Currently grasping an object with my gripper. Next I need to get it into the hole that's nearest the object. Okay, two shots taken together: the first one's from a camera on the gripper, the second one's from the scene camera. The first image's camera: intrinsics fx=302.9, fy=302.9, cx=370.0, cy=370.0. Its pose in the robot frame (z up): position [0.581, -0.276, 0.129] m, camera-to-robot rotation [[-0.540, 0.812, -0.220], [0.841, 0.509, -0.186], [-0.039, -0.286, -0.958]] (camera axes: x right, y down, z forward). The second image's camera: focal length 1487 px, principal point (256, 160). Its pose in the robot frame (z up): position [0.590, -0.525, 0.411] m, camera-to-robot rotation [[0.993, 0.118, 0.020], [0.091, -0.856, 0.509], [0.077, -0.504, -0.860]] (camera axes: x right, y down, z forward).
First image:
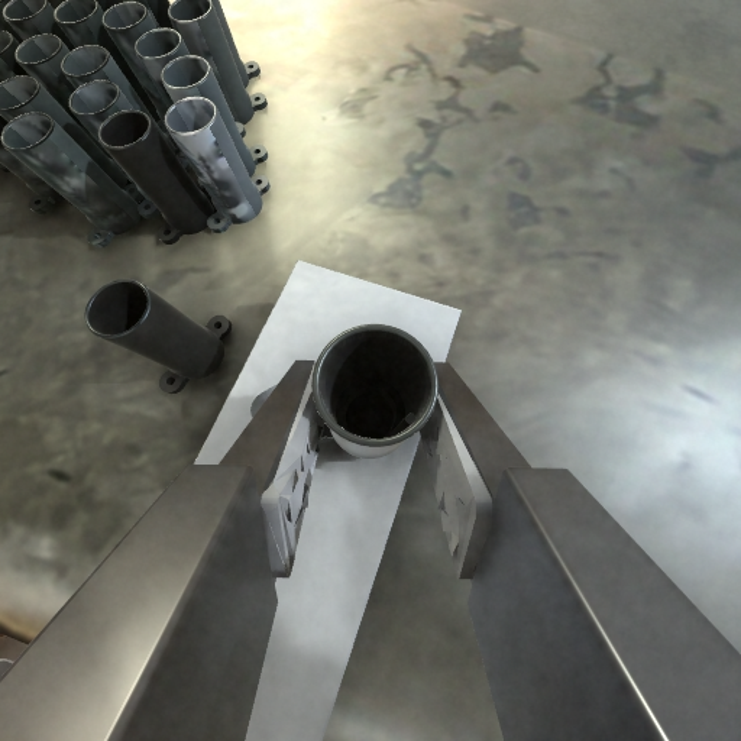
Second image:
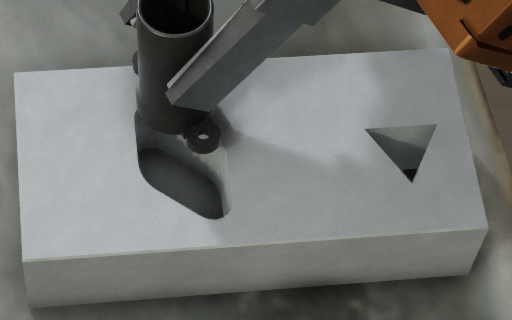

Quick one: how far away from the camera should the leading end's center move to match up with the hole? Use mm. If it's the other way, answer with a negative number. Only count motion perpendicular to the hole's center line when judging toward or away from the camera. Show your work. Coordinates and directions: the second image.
The second image: leading end at (175, 102), hole at (182, 159)
The first image: leading end at (369, 418), hole at (318, 402)
Let g be the gap along the axis, d the offset away from the second image's camera, and s the offset to the right in the second image
s ≈ -3.0 mm
In the second image it looks 17.0 mm out along the axis: 0.51 g + 0.86 d + 0.01 s = 17.0
In the first image it looks -14.8 mm out along the axis: 0.27 g - 0.94 d - 0.2 s = -14.8
Solving: g = 3.9 mm, d = 17.5 mm
Answer: -17.5

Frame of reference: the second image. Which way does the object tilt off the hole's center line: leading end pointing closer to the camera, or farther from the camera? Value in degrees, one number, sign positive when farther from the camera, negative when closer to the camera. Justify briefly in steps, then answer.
If it were straight, the object would be seen about 33° from end-on
It's seen about 36° from end-on
Its tail end leans 36 - 33 = 3° farther from the camera, so its leading end points closer to the camera
Answer: -3
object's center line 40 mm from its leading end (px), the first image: (374, 387)
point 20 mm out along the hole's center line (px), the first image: (303, 388)
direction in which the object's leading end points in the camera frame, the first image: [-0.03, 0.29, 0.96]
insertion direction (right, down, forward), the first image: [0.04, 0.29, 0.96]
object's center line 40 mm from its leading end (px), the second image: (175, 17)
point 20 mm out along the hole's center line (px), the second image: (185, 123)
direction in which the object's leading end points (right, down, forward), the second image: [-0.04, 0.55, 0.83]
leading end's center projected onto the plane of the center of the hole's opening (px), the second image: (175, 108)
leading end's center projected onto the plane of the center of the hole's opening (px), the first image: (369, 420)

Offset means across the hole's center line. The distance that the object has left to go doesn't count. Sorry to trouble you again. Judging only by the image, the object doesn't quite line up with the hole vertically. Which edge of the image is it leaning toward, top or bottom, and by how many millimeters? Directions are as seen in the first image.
Bottom, 5.9 mm

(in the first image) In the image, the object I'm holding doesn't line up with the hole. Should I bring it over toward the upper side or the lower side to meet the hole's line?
upper
